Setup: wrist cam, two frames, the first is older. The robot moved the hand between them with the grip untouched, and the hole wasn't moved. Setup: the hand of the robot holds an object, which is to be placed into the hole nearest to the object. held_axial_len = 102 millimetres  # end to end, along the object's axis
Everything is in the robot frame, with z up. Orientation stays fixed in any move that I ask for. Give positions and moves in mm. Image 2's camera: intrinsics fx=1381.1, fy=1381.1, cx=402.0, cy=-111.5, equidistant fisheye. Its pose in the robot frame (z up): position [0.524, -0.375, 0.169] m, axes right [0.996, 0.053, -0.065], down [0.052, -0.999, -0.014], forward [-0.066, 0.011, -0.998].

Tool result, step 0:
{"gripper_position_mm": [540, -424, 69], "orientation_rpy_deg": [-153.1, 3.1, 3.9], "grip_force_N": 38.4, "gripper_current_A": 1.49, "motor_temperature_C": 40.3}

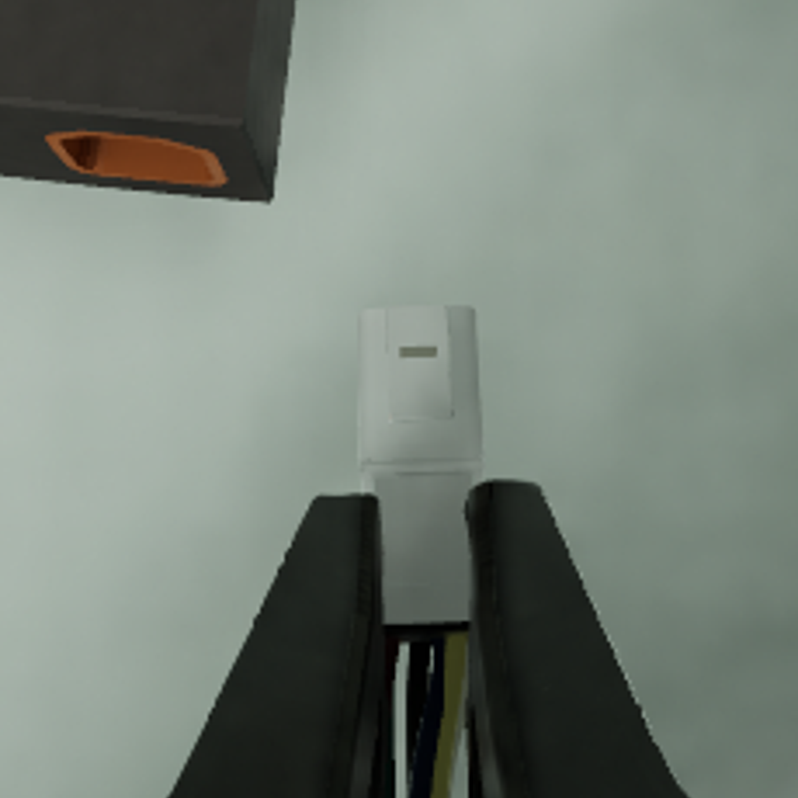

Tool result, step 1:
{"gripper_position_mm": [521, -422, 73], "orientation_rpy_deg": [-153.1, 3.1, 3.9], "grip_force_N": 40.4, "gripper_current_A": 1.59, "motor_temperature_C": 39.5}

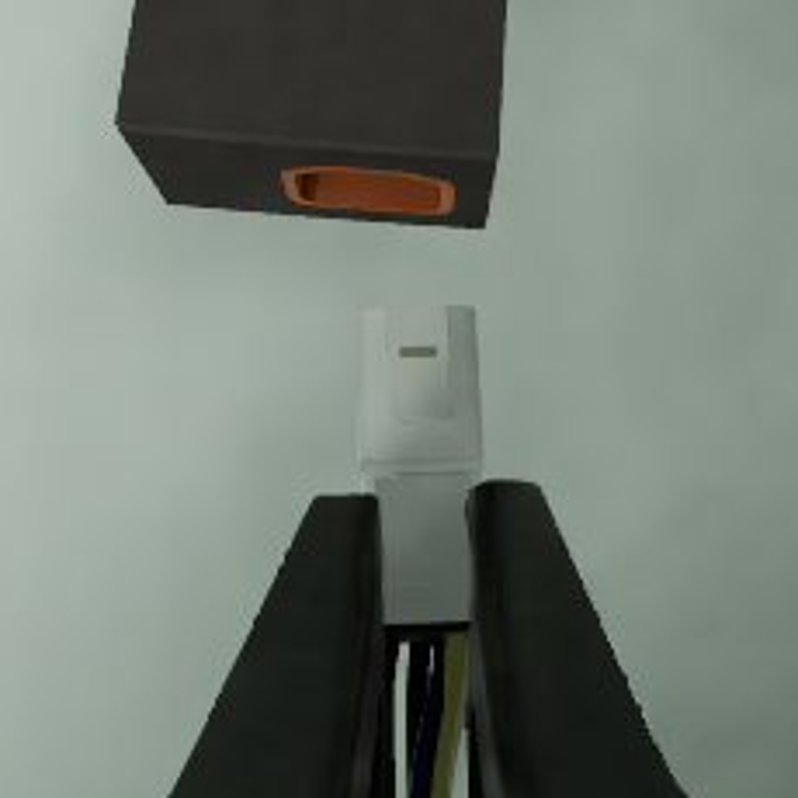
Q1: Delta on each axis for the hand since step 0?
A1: [-19, 2, 4]
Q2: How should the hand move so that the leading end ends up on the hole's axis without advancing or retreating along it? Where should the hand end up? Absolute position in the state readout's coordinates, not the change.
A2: [516, -419, 79]
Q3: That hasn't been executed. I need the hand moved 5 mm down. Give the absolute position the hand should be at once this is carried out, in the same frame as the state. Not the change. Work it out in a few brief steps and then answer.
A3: Now at [521, -422, 73]
Move by [0, 0, -5]
x: 521 + 0 = 521
y: -422 + 0 = -422
z: 73 - 5 = 68
=> [521, -422, 68]
